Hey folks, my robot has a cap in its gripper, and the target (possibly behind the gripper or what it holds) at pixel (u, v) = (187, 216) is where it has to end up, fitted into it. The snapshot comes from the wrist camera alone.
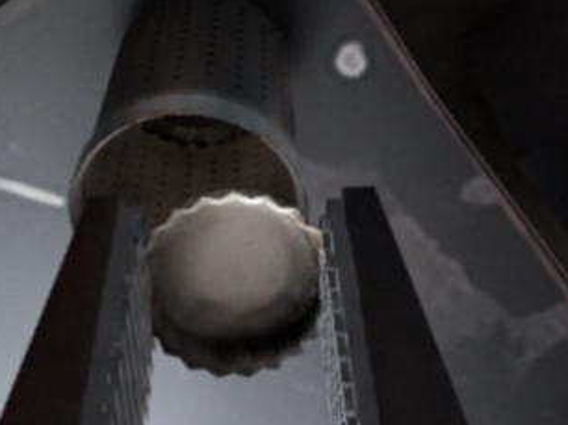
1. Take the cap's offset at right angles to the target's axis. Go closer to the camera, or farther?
Farther.

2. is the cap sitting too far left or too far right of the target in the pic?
too far right

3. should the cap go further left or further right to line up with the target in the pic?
further left

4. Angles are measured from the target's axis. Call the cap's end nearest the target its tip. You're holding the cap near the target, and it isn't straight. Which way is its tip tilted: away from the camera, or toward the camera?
away

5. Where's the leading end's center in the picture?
[235, 267]

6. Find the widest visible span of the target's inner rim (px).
234

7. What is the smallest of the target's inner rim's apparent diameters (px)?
191

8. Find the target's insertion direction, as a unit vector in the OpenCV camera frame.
[0.03, -0.51, 0.86]

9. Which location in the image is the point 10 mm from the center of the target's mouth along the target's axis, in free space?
[183, 255]

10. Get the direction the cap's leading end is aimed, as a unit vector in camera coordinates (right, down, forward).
[0.02, -0.38, 0.93]

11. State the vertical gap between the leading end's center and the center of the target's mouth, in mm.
14.5

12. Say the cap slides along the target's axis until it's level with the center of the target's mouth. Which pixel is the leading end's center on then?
[236, 210]
